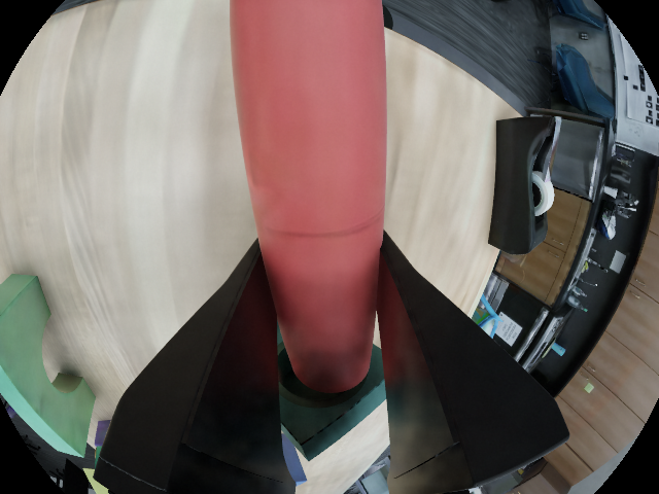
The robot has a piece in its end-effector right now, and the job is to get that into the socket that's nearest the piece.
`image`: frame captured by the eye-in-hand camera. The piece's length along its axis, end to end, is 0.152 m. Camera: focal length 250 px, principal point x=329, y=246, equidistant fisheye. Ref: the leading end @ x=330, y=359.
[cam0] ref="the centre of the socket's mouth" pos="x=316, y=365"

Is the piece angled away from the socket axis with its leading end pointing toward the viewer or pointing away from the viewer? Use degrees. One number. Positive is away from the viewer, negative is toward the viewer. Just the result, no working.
5
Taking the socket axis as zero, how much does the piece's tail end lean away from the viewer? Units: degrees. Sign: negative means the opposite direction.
-5
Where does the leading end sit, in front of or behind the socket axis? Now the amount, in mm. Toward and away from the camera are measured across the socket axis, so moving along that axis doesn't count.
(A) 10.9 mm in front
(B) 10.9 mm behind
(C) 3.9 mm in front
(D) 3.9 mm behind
C
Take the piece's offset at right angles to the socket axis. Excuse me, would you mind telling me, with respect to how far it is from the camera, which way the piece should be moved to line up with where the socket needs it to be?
Farther from the camera
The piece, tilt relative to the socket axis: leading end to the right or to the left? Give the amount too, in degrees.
0°
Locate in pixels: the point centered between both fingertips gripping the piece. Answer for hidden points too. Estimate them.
x=322, y=241
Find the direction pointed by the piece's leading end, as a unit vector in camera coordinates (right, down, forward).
[0.05, 0.85, 0.52]
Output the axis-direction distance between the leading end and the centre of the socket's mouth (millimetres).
8.6
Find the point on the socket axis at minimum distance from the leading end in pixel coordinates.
x=314, y=355
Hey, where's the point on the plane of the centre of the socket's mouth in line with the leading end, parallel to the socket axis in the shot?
x=331, y=369
